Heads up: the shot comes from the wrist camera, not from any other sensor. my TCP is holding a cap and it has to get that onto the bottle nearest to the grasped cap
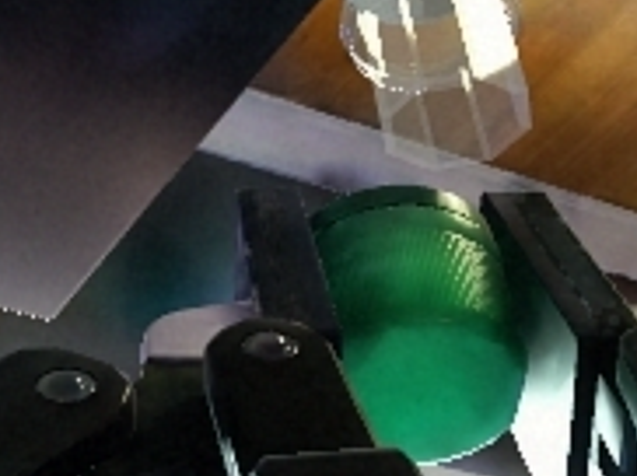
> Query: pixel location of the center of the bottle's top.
(455, 122)
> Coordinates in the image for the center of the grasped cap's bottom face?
(390, 261)
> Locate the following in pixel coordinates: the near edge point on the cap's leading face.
(371, 185)
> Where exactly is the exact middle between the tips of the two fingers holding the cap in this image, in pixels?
(384, 262)
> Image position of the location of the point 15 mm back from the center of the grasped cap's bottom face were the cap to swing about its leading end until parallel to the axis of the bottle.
(411, 371)
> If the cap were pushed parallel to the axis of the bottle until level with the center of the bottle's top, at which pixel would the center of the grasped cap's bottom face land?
(363, 117)
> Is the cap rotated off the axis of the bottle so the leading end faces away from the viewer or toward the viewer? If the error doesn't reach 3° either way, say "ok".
away
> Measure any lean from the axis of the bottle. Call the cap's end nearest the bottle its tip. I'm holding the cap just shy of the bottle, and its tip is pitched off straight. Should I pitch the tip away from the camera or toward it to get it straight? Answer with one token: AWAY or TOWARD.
TOWARD
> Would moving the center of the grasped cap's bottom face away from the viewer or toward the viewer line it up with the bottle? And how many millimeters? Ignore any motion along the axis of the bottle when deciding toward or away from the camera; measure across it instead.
4.8 mm away
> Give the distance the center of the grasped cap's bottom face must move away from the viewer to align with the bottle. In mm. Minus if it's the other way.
4.8
